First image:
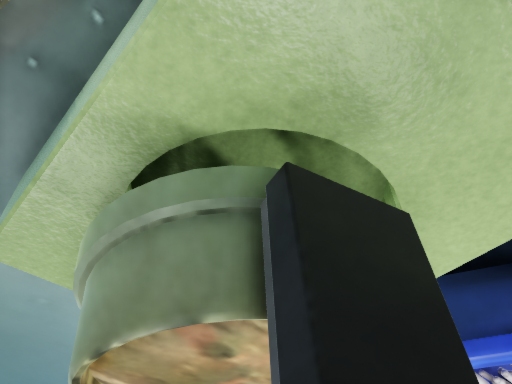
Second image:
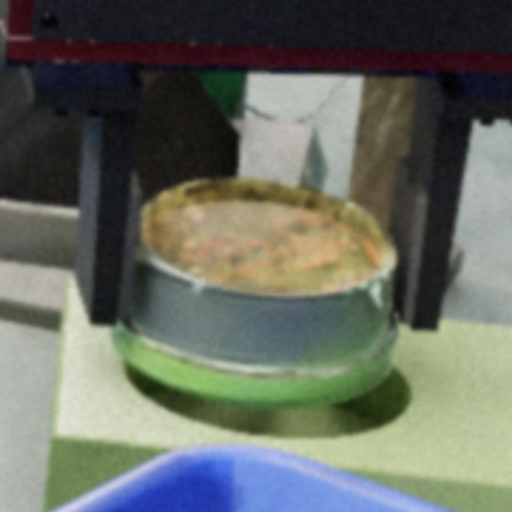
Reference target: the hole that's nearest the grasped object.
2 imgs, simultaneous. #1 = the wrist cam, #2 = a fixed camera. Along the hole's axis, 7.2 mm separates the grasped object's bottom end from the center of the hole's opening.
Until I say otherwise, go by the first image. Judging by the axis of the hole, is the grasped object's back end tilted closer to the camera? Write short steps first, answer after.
Leading end at [232, 266]
20 mm back along its center line: [236, 341]
If it were straight, that would be at [230, 339]
The difference has a component of 2.8 px farther from the camera
At about 2.2 px/mm, that's 2.8 / 2.2 = 1.3 mm
Its back end leans asin(1.3 / 20) = 4° that way, so its leading end points closer to the camera
Answer: no

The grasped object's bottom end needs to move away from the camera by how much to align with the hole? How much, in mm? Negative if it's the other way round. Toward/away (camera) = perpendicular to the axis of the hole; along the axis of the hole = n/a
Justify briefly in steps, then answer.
The first image: leading end at [232, 266], hole at [259, 243]
The second image: leading end at [252, 343], hole at [267, 378]
Let g be the gap along the axis, d the offset away from the first image's camera, and s the offset to the right in the first image
s ≈ -6.9 mm
In the first image it looks 5.7 mm out along the axis: 0.77 g + 0.64 d + 0.02 s = 5.7
In the second image it looks 8.4 mm out along the axis: 0.92 g - 0.26 d - 0.29 s = 8.4
Solving: g = 7.1 mm, d = 0.6 mm
Answer: -0.6
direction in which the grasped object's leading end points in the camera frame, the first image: [-0.07, -0.73, 0.68]
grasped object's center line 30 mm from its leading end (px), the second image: [264, 240]
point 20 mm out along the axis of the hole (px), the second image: [276, 307]
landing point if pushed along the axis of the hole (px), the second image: [248, 369]
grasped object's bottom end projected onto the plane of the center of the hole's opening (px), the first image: [233, 244]

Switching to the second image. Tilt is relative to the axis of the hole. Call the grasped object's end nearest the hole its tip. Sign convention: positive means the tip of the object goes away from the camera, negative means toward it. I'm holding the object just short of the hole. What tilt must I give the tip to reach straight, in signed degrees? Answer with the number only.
-5

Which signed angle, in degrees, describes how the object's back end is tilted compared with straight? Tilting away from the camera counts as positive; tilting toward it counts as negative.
-5°

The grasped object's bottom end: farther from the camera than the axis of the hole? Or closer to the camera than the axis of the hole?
farther

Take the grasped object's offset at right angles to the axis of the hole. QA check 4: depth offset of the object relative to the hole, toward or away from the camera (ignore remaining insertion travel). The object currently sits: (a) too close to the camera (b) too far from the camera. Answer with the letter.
b
